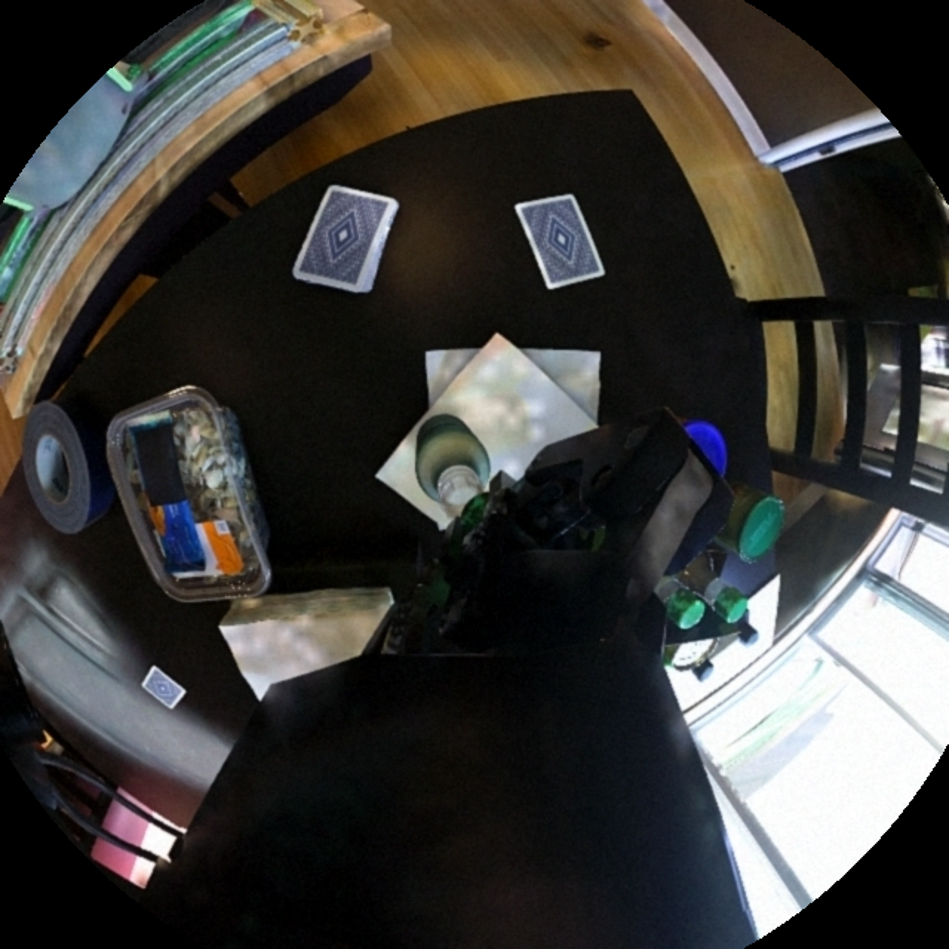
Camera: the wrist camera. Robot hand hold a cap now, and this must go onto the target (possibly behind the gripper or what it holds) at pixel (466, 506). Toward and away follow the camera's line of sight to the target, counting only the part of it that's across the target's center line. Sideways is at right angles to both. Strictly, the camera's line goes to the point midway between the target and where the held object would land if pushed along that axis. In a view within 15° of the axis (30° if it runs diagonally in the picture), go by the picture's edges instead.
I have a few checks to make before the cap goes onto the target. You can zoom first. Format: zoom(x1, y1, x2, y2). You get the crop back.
zoom(410, 440, 560, 590)
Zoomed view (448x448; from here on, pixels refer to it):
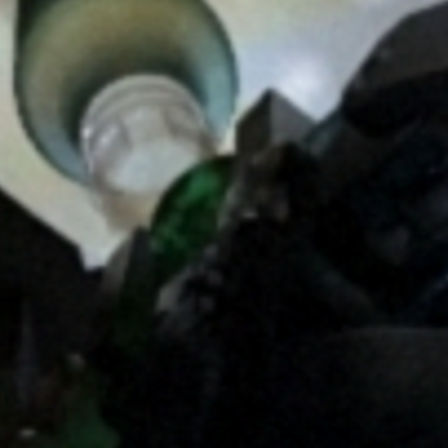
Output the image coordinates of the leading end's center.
(231, 222)
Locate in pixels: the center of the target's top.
(165, 197)
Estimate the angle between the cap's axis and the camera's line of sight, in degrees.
38.1
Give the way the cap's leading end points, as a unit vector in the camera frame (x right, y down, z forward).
[-0.23, -0.47, 0.85]
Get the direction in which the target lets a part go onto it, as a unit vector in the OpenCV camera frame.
[-0.14, -0.28, 0.95]
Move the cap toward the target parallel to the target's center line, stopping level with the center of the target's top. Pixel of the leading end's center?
(221, 200)
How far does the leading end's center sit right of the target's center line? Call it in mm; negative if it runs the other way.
7.9
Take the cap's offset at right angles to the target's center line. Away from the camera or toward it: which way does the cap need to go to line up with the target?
toward
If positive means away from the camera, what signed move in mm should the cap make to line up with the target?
-4.0 mm
